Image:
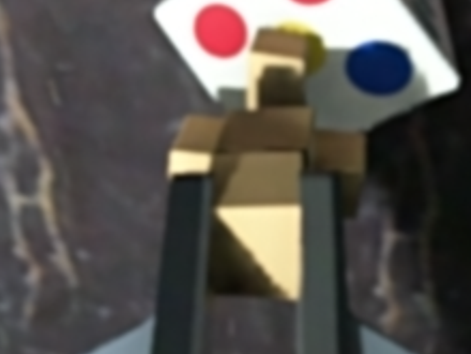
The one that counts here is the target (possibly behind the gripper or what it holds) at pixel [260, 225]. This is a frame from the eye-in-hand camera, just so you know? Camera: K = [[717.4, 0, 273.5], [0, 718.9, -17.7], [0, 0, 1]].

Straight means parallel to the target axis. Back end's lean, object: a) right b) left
a
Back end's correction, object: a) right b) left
b
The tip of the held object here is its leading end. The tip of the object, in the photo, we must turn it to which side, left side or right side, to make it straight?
right
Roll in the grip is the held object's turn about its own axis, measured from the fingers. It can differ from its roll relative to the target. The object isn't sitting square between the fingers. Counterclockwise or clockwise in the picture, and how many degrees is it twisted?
Counterclockwise, 3°
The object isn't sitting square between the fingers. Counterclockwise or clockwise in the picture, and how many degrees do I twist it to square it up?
Clockwise, 3°
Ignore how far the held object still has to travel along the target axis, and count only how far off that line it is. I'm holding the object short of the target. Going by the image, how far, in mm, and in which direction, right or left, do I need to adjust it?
2 mm, right
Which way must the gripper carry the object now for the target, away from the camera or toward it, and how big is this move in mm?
Away from the camera, 9 mm.
